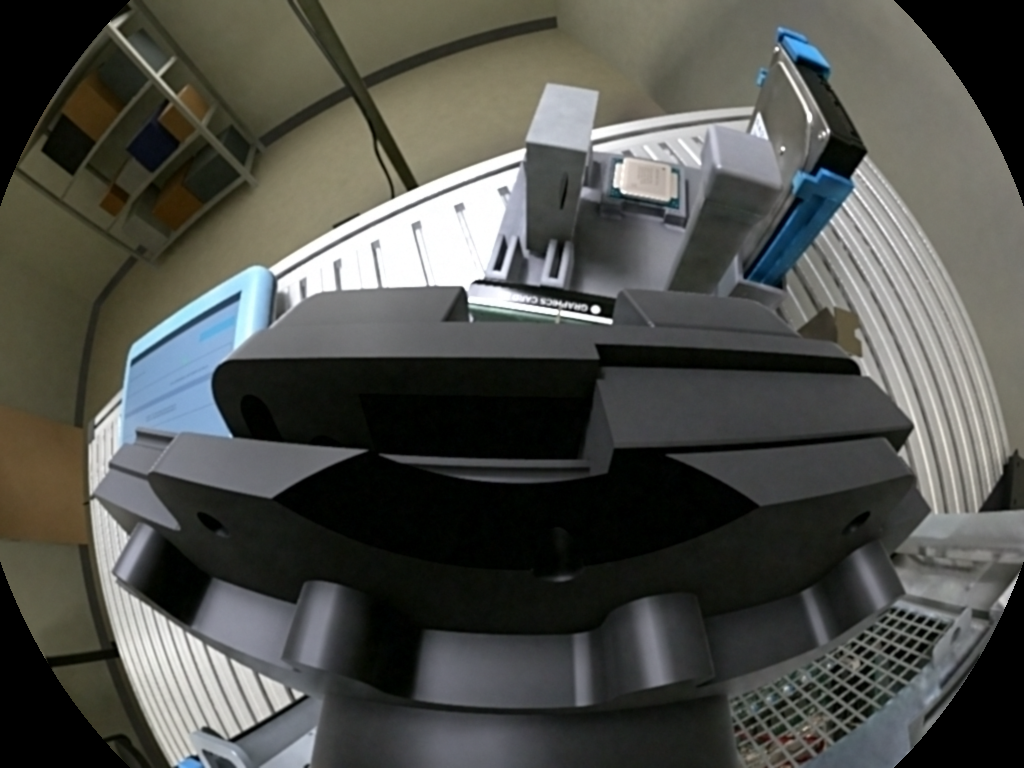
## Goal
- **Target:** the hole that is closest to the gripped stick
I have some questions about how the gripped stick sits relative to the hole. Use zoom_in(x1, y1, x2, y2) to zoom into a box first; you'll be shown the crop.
zoom_in(420, 130, 720, 430)
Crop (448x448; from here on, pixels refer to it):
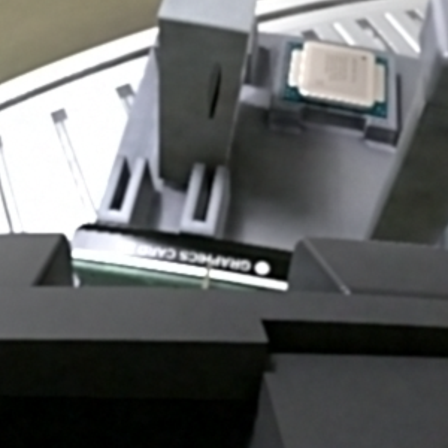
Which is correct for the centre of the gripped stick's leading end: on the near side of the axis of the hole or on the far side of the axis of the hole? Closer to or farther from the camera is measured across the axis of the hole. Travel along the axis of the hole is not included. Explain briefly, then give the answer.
Leading end at x=205, y=285, hole at x=213, y=92
Gap along the axis ≈ 81.9 mm
Pushed straight in, it lands at x=246, y=84
Its miss has a component of 14.0 px to the near side
Scale that way ≈ 1.81 px/mm
Offset = 14.0 / 1.81 = 7.7 mm
=> near side
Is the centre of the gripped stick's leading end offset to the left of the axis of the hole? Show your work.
Leading end at x=205, y=285, hole at x=213, y=92
Gap along the axis ≈ 81.9 mm
Pushed straight in, it lands at x=246, y=84
Its miss has a component of 30.6 px right
Scale that way ≈ 2.76 px/mm
Offset = 30.6 / 2.76 = 11.1 mm
=> no
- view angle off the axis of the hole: 47°
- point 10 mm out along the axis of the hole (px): x=208, y=110
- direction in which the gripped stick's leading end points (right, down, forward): [0.23, -0.95, 0.22]
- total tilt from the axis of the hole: 0°
